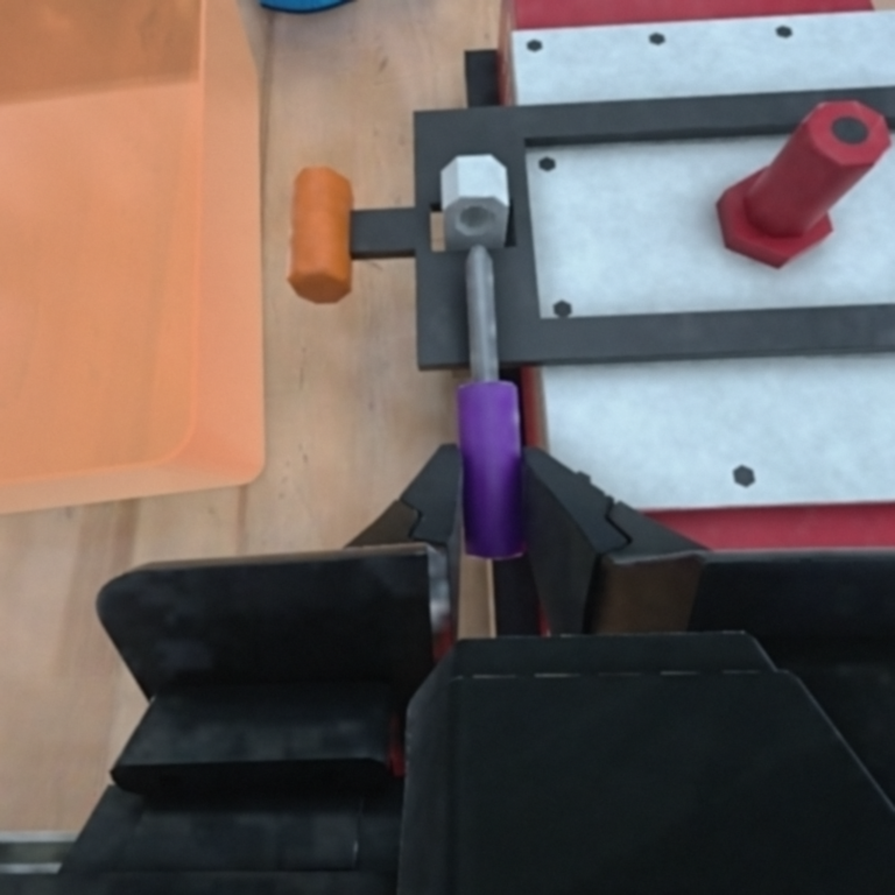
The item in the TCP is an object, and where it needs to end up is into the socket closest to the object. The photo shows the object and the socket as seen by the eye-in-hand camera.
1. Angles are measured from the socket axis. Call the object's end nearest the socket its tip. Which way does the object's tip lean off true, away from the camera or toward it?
Toward
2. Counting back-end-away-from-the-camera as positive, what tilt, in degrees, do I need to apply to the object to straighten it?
-11 degrees
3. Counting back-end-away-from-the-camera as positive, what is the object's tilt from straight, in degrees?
11 degrees
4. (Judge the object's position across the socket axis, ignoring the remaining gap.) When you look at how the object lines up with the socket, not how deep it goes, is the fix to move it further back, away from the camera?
Yes
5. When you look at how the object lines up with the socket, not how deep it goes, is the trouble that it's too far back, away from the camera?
No
